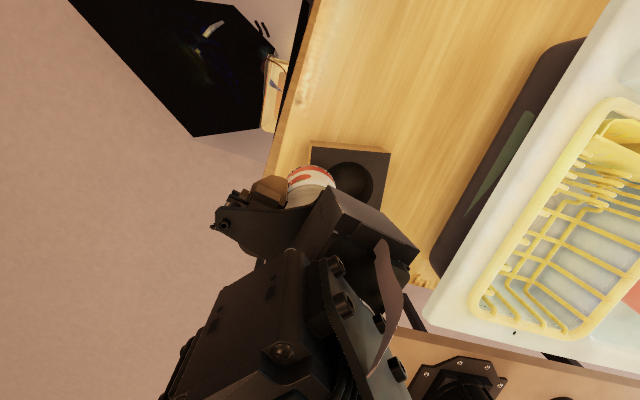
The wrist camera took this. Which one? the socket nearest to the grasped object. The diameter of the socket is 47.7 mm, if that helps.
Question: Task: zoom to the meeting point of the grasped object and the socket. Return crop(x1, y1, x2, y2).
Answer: crop(190, 80, 390, 280)
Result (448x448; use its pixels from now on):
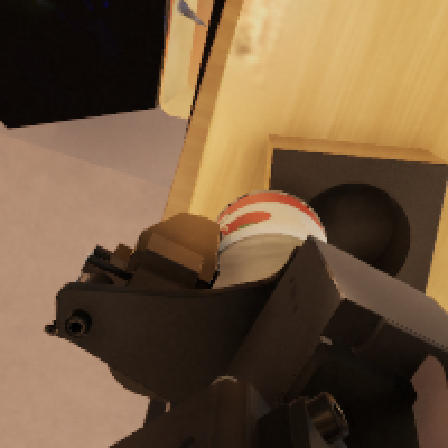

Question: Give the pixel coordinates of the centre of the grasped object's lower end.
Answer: [267, 247]

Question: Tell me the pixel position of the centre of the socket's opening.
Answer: [351, 242]

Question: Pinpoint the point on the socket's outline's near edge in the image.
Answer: [334, 186]

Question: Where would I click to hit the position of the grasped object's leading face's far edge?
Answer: [286, 299]

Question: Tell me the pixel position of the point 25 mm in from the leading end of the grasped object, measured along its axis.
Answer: [269, 270]

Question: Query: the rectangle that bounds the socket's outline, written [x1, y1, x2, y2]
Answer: [291, 183, 410, 297]

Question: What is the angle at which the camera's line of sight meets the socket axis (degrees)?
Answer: 21°

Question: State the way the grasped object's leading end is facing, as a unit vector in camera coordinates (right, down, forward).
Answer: [-0.05, -0.35, 0.94]

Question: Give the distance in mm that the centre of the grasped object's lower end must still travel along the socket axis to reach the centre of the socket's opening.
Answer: 2 mm

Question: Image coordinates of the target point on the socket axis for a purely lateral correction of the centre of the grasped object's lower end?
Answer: [352, 244]

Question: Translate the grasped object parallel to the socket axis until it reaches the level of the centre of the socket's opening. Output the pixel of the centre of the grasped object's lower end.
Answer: [267, 245]

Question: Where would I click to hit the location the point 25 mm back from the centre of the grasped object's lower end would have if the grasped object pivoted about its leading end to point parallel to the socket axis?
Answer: [270, 271]

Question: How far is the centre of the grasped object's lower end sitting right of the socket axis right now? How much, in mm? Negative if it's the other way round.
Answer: -31

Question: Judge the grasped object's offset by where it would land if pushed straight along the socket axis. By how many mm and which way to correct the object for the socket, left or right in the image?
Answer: 31 mm right

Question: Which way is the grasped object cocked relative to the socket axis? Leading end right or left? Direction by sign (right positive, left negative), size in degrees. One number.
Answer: 1

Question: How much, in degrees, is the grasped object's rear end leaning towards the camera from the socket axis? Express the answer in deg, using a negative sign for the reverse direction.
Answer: 1
